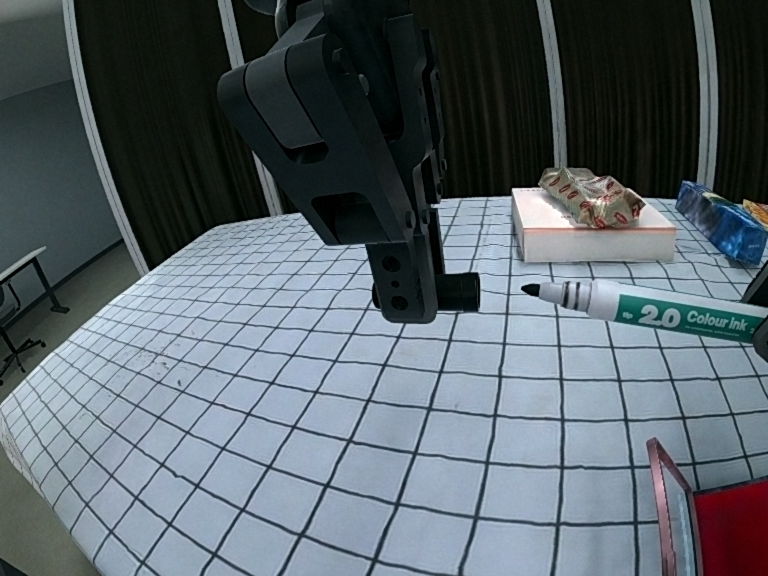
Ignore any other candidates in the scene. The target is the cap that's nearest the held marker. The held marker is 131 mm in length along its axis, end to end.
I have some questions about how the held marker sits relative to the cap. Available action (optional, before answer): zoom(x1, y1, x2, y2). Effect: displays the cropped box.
zoom(440, 230, 600, 390)
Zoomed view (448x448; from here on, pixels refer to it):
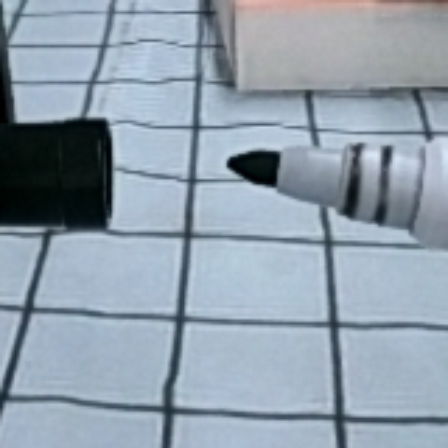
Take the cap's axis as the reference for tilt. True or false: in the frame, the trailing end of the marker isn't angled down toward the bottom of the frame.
False
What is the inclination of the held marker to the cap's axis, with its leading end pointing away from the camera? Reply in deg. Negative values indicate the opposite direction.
7
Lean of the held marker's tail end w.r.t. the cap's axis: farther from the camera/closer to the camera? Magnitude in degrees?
closer, 7°
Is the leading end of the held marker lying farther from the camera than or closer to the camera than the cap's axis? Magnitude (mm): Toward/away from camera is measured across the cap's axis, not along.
Hard to tell from this view: probably between 2.0 mm farther and 23.0 mm farther. I'd look again from closer, or from another side.
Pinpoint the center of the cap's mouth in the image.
(109, 174)
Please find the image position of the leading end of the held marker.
(227, 162)
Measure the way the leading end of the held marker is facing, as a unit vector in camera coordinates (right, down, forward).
[-0.88, -0.14, 0.46]
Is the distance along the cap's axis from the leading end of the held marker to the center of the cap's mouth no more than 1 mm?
no
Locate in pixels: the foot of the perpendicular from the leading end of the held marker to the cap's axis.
(229, 172)
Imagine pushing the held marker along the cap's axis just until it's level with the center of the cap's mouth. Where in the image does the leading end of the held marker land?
(113, 164)
